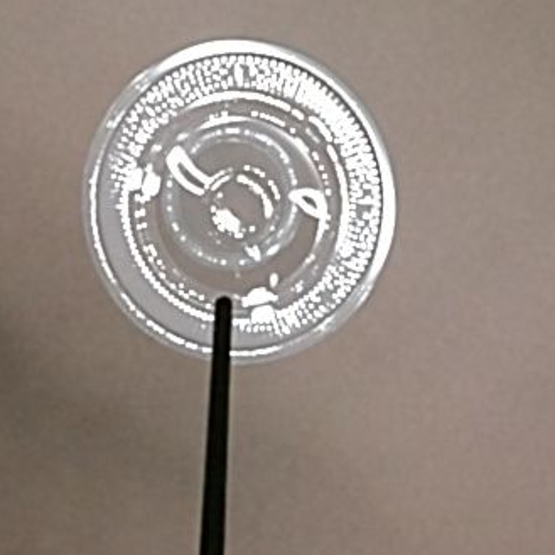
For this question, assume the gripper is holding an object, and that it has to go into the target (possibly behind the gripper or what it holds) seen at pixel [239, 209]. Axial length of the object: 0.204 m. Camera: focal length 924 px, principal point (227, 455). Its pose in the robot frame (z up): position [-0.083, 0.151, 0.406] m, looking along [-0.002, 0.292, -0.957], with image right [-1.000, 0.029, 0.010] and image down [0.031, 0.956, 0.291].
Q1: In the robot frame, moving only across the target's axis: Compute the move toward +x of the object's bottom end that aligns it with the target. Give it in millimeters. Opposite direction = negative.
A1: -5.9
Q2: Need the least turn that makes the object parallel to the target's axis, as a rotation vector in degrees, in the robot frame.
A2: [22, -2, 0]
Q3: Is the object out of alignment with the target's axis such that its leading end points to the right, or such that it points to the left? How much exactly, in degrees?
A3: 2 degrees right
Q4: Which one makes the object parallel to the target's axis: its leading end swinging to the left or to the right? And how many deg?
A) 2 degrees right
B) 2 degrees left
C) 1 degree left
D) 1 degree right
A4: B
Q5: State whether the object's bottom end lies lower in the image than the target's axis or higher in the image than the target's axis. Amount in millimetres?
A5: 28.2 mm lower
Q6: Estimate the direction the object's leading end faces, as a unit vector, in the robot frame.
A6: [-0.04, -0.37, -0.93]
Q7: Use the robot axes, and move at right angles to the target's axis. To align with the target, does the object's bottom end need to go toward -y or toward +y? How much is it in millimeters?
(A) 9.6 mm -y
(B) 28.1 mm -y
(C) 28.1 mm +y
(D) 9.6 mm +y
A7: B
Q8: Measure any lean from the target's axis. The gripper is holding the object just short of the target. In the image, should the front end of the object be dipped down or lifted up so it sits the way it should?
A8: down
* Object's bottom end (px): (223, 304)
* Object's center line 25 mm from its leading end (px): (221, 346)
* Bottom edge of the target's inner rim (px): (238, 351)
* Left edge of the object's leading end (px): (214, 303)
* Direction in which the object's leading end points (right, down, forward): [0.02, -0.63, 0.78]
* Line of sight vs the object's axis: 29 degrees
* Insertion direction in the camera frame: [-0.01, -0.29, 0.96]
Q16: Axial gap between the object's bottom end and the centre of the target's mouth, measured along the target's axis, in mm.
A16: Can't tell exactly when looking along the axis: probably 4 to 36 mm. A look from the side would help.
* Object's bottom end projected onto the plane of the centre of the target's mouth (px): (223, 298)
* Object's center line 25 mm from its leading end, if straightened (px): (224, 315)
